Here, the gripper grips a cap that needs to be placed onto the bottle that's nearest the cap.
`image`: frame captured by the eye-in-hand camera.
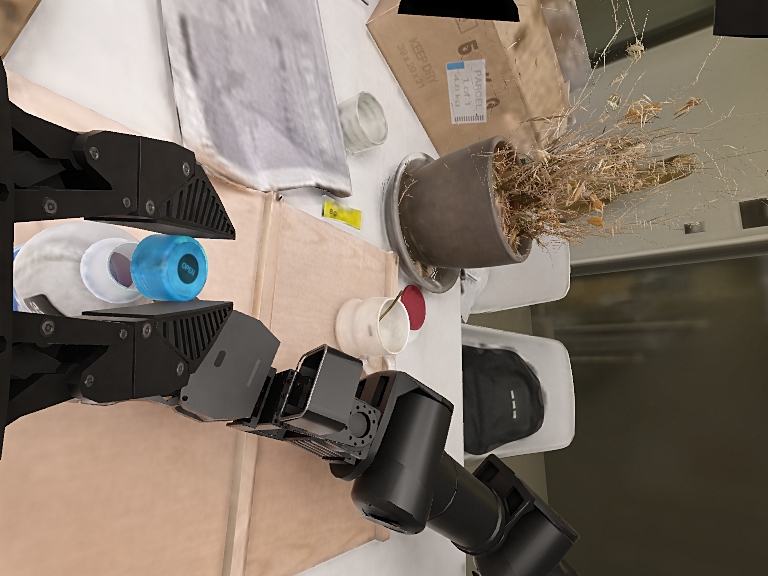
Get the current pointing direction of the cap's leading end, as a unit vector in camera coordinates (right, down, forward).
[-0.97, -0.06, 0.24]
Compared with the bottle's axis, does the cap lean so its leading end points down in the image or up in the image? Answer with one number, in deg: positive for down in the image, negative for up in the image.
-15.2
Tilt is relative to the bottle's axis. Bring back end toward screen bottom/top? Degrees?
Toward screen top, 15.2°
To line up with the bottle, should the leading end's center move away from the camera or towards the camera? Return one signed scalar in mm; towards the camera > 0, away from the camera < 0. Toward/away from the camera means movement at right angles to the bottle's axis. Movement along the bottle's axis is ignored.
2.4
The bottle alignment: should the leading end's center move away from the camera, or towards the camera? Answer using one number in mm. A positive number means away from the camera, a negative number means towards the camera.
-2.4
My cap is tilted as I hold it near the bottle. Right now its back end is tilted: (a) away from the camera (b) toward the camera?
a
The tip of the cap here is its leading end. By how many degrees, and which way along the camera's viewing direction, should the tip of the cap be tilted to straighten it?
17.8° away from the camera
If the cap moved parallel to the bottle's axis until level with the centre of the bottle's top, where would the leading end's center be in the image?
[141, 271]
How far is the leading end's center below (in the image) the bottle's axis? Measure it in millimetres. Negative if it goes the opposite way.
3.1
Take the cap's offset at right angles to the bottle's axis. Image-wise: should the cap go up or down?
Up
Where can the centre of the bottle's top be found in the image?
[134, 266]
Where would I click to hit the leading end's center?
[157, 267]
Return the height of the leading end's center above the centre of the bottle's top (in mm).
15.9
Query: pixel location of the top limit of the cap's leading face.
[152, 234]
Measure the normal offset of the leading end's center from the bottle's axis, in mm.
3.9
